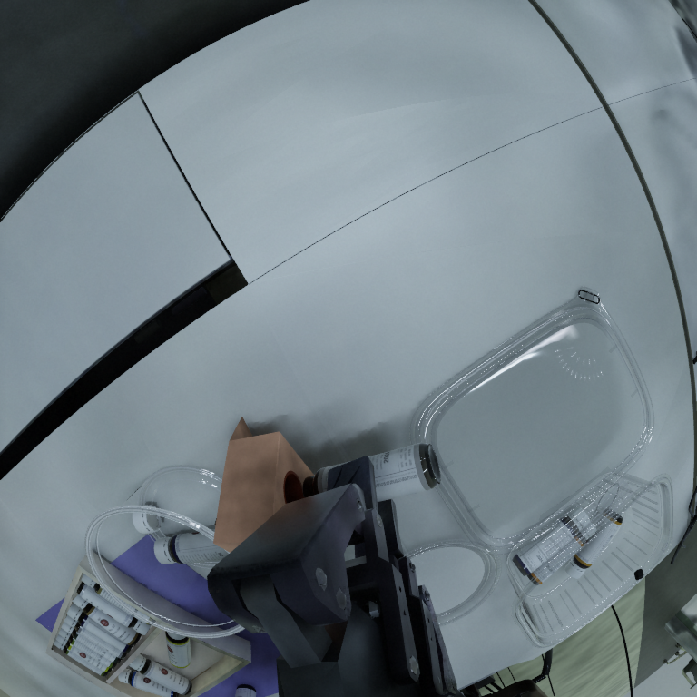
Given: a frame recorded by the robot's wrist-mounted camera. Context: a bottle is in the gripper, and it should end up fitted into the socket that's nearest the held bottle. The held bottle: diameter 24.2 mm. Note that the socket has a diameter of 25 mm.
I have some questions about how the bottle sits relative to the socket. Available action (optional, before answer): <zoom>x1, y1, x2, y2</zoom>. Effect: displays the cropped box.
<zoom>240, 410, 460, 630</zoom>
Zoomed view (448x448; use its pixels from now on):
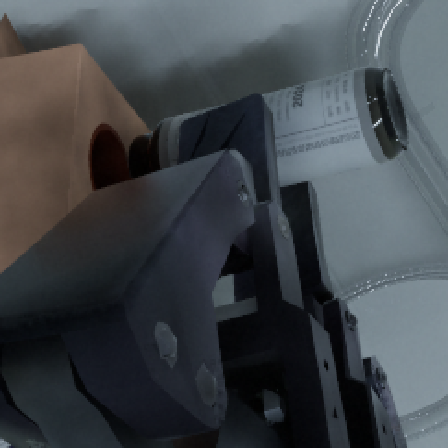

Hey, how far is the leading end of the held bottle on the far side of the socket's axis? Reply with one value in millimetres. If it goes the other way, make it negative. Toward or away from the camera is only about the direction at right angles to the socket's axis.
13.4

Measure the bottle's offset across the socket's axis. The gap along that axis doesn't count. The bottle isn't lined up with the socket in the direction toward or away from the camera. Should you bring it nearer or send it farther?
Nearer

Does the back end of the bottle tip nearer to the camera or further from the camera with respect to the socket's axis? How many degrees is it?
11 deg nearer

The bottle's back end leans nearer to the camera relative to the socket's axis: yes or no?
Yes

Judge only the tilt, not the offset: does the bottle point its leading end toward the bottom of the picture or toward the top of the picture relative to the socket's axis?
Down

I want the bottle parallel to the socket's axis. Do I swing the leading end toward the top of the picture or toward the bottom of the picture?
Up
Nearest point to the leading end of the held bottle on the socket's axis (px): (130, 173)
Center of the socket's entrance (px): (112, 175)
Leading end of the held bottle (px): (146, 167)
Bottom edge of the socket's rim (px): (120, 222)
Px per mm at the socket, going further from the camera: 1.5
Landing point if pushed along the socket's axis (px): (130, 169)
